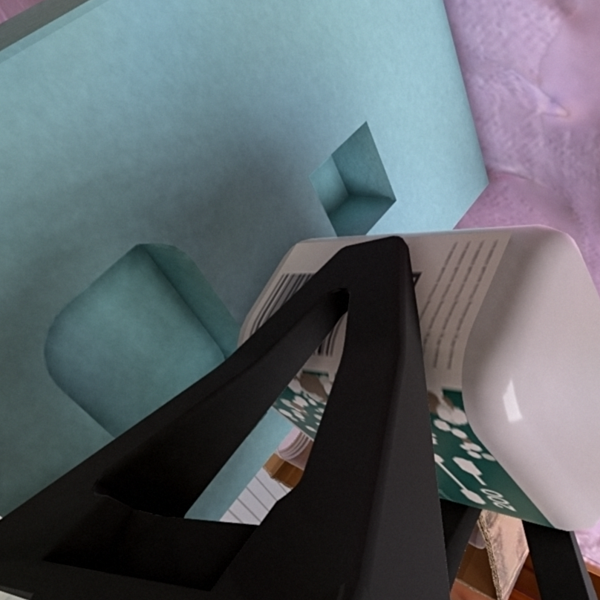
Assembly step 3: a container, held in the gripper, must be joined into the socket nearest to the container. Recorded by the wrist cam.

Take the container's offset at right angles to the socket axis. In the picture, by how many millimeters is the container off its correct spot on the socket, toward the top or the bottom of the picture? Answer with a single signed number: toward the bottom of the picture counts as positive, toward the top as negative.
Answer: -16.4 mm
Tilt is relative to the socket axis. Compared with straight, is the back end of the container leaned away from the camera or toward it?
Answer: Toward the camera
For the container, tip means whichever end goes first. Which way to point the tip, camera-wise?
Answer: Toward the camera.
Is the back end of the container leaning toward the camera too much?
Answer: Yes
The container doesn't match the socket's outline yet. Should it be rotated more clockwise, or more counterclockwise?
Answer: It should be rotated more clockwise.
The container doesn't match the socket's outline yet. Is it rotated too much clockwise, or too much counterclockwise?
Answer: It's rotated too much counterclockwise.
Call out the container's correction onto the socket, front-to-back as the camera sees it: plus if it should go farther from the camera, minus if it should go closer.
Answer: -20.1 mm
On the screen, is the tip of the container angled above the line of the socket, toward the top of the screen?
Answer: No
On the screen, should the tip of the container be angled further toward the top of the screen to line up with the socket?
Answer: Yes
